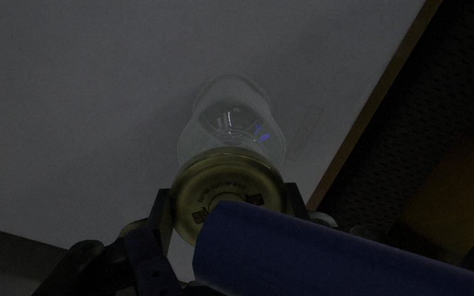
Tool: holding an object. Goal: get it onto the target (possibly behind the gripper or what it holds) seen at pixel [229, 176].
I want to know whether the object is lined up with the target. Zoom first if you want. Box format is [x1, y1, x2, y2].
[130, 76, 350, 296]
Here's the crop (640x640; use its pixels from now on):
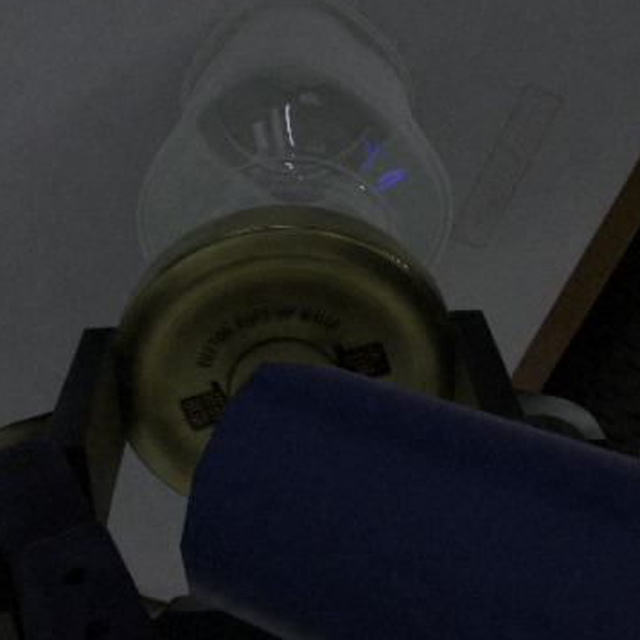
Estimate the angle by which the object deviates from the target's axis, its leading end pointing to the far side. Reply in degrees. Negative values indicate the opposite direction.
1
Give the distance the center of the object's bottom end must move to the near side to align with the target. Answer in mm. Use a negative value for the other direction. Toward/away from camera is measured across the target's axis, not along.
-9
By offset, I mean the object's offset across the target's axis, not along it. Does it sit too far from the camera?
No.
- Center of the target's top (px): (290, 292)
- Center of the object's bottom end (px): (286, 356)
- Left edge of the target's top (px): (171, 289)
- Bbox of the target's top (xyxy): [174, 185, 406, 388]
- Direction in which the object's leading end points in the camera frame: [-0.03, -0.39, 0.92]
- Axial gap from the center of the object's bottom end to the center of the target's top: 42 mm
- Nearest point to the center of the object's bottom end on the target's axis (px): (288, 395)
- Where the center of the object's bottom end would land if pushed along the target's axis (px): (288, 257)
